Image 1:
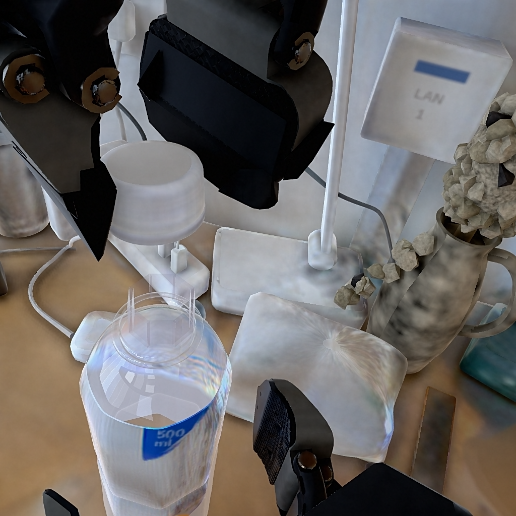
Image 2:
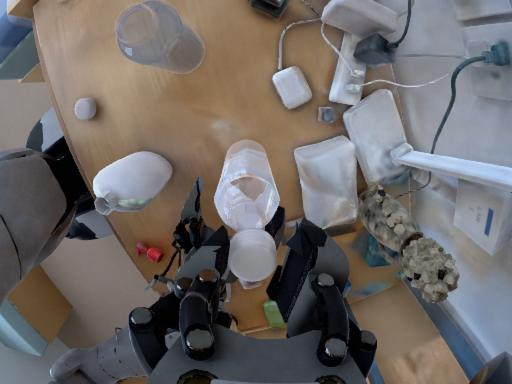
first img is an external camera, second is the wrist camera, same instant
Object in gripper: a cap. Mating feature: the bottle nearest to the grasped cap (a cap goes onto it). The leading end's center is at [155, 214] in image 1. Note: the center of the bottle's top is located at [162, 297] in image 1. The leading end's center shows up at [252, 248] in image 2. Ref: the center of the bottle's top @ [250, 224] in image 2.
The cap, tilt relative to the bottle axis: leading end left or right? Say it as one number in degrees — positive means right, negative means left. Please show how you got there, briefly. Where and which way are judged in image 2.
Leading end at [252, 248]
10 mm back along its center line: [252, 256]
If it were straight, that would be at [252, 257]
The difference has a component of 0.2 px left
At about 1.66 px/mm, that's 0.2 / 1.66 = 0.1 mm
Its back end leans asin(0.1 / 10) = 1° that way, so its leading end points right
=> 1
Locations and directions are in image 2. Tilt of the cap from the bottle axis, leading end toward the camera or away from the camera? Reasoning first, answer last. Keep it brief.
If it were straight, the cap would be seen about 36° from end-on
It's seen about 31° from end-on
Its back end leans 36 - 31 = 5° toward the camera, so its leading end points away from the camera
=> Away
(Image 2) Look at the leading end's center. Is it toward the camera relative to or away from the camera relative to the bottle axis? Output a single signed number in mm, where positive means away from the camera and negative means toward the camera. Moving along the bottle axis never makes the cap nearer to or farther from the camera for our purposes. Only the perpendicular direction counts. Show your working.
Image 2: leading end at [252, 248], bottle at [250, 224]
Image 1: leading end at [155, 214], bottle at [162, 297]
Let g be the gap along the axis, d the offset away from image 2's camera, and s the offset to the right in image 2
s ≈ 0.4 mm
In image 2 it looks 15.0 mm out along the axis: 0.5 g + 0.86 d = 15.0
In image 1 it looks 24.8 mm out along the axis: 0.65 g - 0.49 d + 0.58 s = 24.8
Solving: g = 35.4 mm, d = -3.2 mm
=> -3.2
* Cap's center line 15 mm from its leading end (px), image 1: [150, 170]
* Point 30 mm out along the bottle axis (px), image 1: [162, 232]
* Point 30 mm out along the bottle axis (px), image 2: [251, 247]
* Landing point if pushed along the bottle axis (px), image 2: [250, 221]
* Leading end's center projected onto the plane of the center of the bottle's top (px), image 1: [155, 292]
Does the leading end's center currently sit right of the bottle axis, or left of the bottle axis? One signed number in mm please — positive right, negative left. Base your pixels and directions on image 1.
-2.1
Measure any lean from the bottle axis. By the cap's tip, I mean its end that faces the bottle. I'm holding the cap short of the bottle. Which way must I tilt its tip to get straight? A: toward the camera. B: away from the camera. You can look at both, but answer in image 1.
B
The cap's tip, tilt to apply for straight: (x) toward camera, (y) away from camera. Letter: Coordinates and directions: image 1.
y
